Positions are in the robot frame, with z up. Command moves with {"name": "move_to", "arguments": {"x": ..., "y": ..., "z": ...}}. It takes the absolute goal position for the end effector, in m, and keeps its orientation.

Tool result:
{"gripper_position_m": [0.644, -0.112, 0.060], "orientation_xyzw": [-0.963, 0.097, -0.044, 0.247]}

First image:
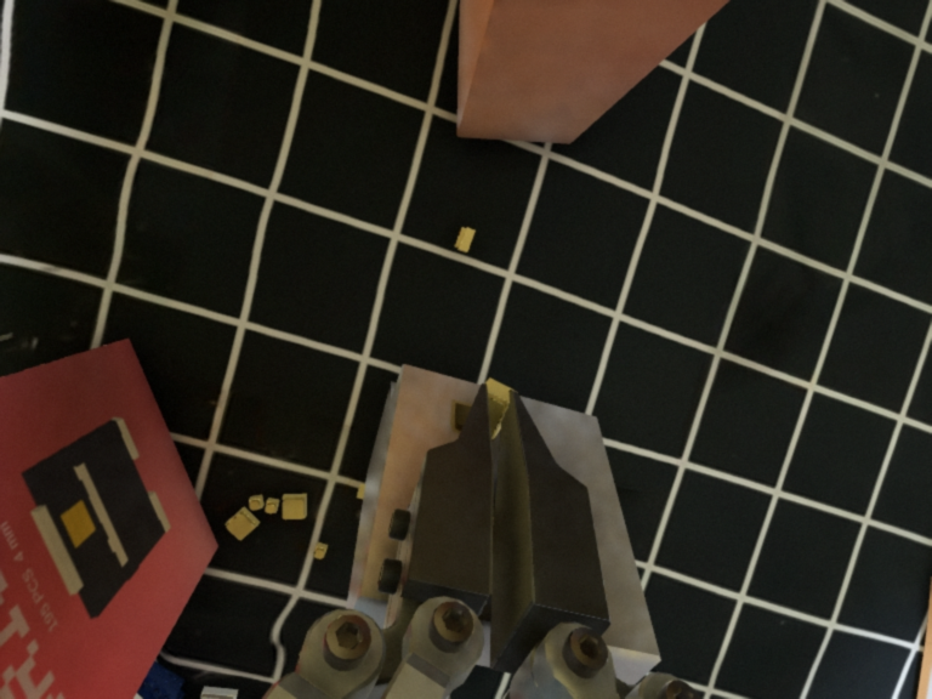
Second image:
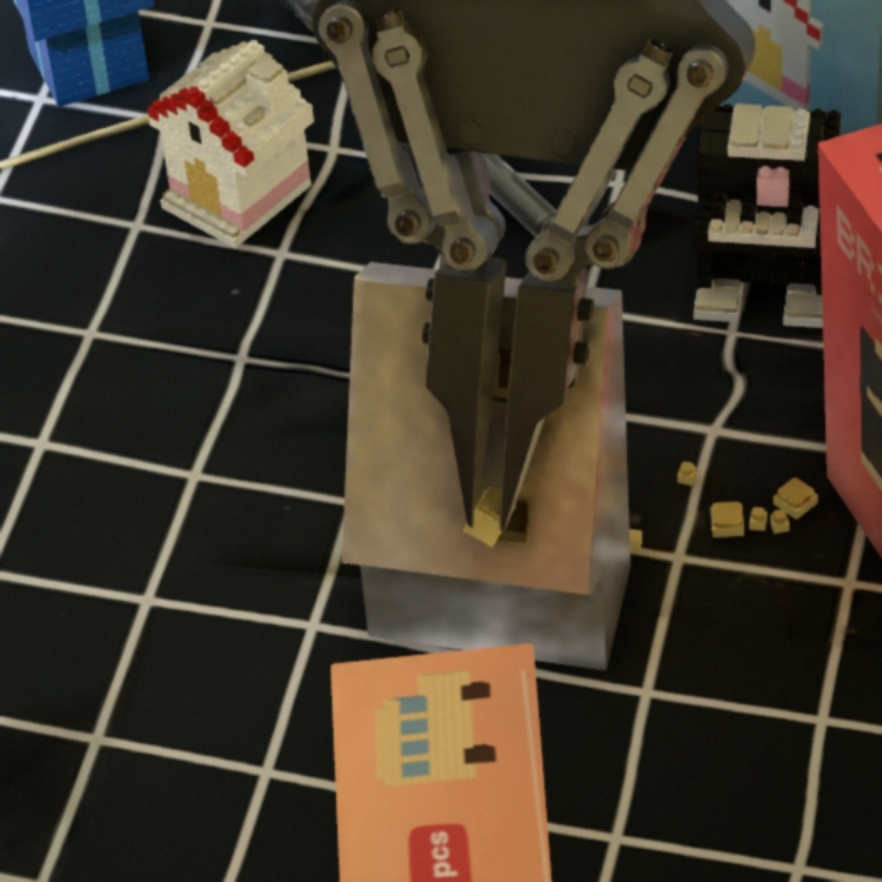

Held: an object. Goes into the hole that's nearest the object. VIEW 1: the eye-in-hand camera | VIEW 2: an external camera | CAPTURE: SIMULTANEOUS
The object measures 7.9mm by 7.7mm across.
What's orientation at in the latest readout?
[-0.963, 0.097, -0.044, 0.247]
